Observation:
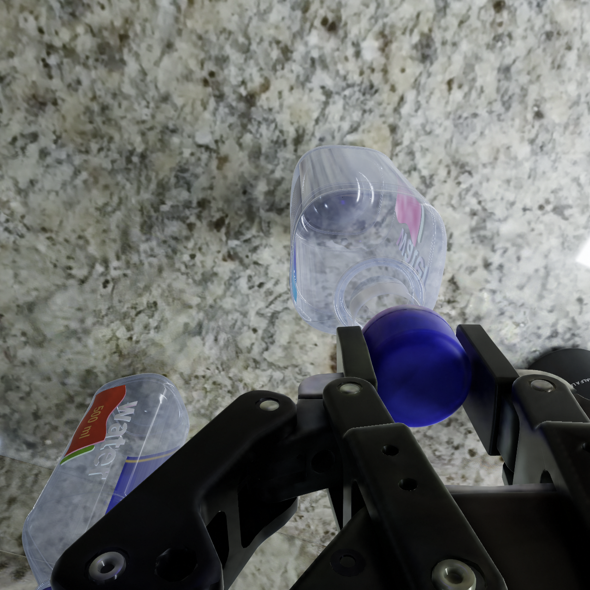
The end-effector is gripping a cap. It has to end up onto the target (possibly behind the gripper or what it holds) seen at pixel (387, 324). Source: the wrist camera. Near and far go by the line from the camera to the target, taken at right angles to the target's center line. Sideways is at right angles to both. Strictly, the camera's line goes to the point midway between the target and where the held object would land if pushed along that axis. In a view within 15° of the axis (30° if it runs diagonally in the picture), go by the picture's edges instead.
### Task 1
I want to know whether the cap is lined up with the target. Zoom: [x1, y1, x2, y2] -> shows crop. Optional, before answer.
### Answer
[300, 240, 500, 440]
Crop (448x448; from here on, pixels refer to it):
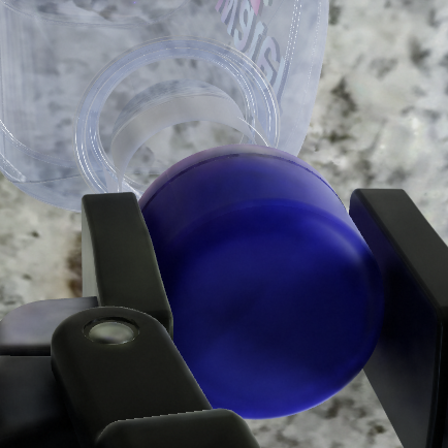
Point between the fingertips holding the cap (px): (236, 256)
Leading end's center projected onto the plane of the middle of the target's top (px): (217, 202)
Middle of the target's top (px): (195, 187)
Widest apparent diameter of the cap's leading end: 226 px
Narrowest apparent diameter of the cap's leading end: 202 px
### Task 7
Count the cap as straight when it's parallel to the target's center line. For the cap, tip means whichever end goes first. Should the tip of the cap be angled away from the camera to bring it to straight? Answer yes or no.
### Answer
no
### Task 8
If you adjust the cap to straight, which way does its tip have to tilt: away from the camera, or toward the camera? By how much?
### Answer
Toward the camera, 6 degrees
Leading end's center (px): (235, 248)
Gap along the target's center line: 13.3 mm
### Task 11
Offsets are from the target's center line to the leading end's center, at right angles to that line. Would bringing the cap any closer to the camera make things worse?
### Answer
No
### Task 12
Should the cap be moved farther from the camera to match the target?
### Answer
No
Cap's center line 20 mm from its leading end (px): (264, 316)
